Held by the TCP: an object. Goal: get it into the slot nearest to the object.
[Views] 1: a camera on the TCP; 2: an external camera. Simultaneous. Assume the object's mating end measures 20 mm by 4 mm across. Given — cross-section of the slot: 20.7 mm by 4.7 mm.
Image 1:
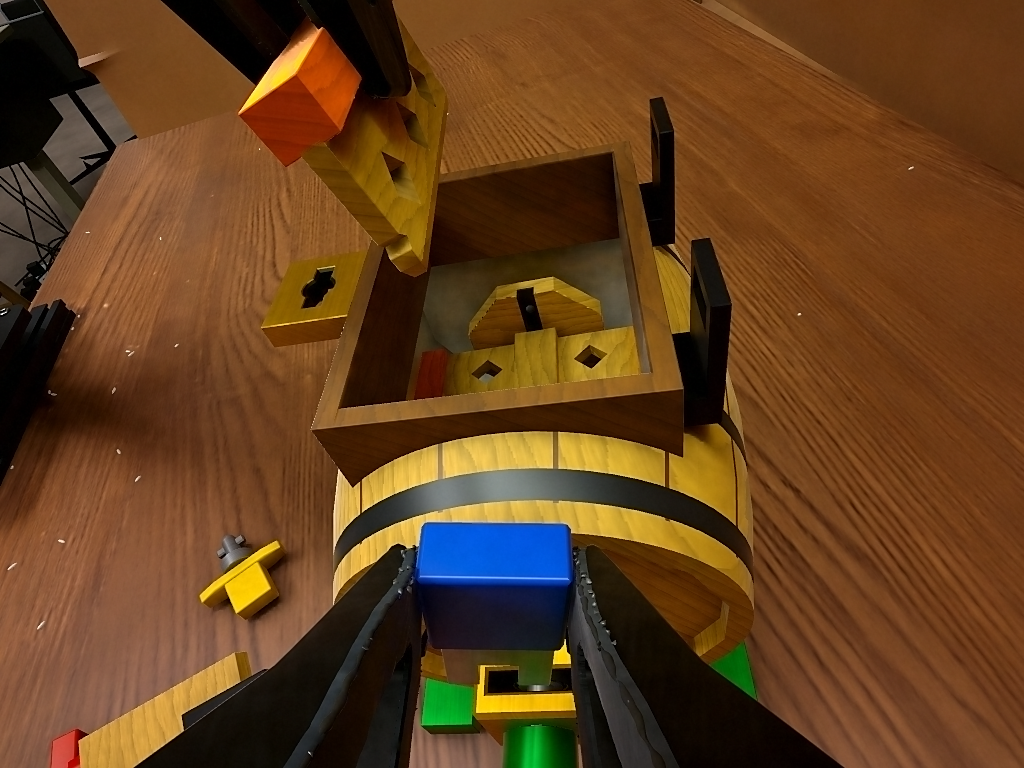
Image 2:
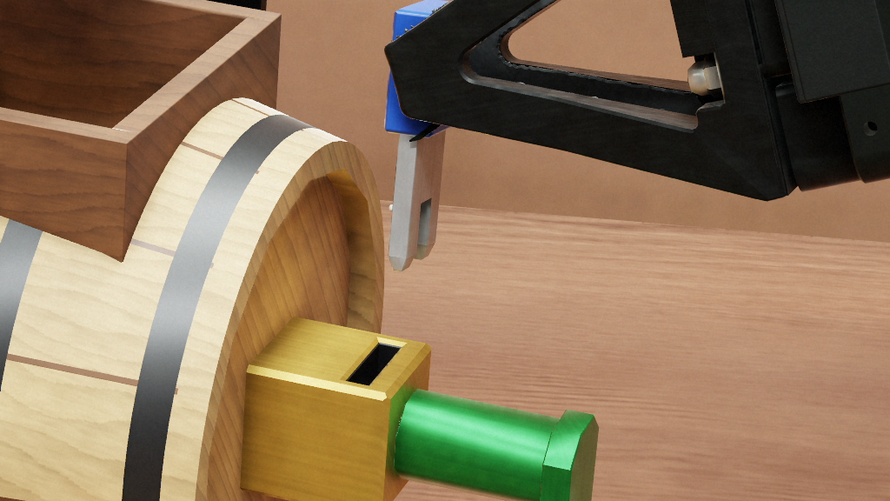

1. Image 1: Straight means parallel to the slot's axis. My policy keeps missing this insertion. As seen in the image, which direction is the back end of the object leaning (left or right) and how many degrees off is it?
Right, 12 degrees
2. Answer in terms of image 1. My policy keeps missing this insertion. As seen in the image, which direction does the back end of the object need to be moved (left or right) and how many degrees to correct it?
Left, 12 degrees
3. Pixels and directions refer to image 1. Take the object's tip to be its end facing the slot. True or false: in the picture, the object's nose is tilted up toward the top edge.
False
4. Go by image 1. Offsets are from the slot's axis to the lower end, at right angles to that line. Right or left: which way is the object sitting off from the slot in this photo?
left
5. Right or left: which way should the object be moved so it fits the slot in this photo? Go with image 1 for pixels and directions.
right
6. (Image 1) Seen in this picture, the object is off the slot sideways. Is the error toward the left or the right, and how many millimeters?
Toward the left, 2 mm
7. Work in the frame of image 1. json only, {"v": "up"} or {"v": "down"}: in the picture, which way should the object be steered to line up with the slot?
{"v": "up"}
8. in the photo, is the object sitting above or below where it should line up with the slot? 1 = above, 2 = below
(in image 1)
2
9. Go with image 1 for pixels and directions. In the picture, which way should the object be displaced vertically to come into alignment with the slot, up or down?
Up
